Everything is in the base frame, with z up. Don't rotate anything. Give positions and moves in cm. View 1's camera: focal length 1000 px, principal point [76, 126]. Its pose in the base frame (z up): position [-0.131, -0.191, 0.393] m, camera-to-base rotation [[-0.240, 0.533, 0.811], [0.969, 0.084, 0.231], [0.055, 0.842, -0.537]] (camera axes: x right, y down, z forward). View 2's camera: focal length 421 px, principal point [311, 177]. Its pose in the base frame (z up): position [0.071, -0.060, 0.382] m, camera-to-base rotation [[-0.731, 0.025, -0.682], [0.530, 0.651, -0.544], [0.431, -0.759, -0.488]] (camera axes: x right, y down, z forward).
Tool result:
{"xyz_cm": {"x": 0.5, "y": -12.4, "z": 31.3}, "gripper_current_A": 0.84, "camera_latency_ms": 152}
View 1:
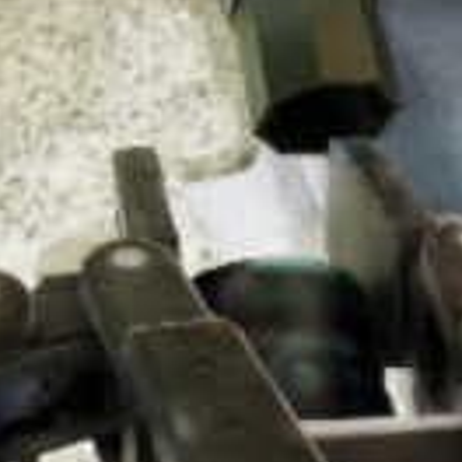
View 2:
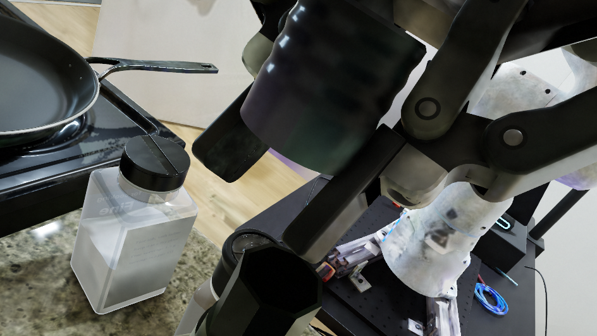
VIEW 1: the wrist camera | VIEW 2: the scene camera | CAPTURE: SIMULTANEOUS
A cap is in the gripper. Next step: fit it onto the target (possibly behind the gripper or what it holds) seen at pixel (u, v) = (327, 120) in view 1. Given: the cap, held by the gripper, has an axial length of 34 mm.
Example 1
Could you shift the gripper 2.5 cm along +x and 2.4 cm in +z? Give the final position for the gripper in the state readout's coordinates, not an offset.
{"x": 3.0, "y": -12.4, "z": 33.7}
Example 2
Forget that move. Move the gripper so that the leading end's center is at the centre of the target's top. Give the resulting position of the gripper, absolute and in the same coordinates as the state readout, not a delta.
{"x": 0.2, "y": -10.7, "z": 27.8}
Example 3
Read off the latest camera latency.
152 ms
